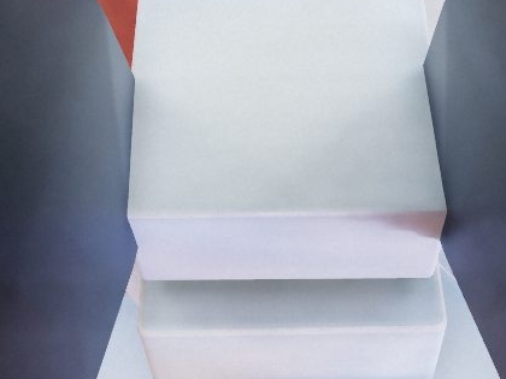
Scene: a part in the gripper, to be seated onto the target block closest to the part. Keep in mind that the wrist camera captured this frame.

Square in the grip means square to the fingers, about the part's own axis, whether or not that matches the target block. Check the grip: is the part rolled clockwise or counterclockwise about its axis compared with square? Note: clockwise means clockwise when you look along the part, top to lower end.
Clockwise

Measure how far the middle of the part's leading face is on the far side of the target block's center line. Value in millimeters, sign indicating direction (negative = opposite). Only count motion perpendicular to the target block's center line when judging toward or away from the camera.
4.0

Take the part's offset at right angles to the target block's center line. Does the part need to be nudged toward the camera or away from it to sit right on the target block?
Toward it

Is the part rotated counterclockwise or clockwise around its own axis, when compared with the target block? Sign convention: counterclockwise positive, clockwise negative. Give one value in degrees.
-1

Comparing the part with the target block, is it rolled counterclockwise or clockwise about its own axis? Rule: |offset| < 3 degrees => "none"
none

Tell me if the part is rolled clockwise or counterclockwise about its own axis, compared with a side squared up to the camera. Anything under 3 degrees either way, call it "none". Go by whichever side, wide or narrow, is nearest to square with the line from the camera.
none

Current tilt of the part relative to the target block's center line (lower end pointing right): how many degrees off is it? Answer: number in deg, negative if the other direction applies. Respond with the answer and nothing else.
0

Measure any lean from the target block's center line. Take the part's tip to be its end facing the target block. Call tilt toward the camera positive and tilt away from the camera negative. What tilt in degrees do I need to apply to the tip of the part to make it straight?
+4°

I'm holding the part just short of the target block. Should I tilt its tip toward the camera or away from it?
Toward the camera.
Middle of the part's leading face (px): (283, 149)
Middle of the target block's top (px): (286, 198)
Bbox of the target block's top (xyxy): [134, 82, 452, 337]
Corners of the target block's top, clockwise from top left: (151, 92), (412, 82), (452, 329), (134, 337)
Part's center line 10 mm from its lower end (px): (281, 99)
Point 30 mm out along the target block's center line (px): (279, 10)
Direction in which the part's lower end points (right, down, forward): [0.06, 0.59, 0.80]
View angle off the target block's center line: 31 degrees
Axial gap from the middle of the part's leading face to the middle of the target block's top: 3.5 mm
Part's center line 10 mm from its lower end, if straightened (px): (281, 93)
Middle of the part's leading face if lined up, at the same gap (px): (285, 181)
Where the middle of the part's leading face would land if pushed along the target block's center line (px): (284, 167)
